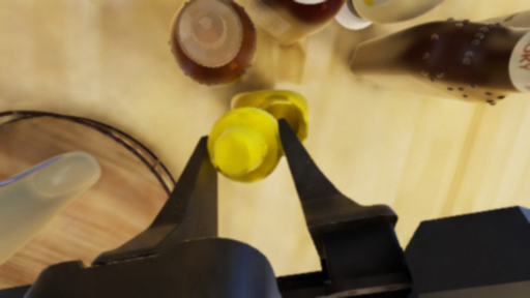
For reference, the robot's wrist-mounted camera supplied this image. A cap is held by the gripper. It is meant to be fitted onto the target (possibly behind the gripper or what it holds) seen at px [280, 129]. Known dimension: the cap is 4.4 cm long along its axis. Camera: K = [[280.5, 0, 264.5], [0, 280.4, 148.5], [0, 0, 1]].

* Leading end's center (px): (249, 142)
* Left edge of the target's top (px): (252, 130)
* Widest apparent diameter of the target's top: 58 px
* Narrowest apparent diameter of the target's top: 55 px
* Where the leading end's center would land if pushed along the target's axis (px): (248, 140)
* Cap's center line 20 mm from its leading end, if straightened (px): (252, 151)

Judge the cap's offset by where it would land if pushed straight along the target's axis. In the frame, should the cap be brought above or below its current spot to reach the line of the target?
Above

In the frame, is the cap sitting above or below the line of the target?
Below

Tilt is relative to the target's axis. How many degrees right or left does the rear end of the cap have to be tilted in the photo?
14° right.

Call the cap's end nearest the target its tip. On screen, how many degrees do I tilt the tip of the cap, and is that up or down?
6°, up

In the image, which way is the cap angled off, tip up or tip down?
Tip down
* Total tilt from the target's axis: 15 deg
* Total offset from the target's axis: 21 mm
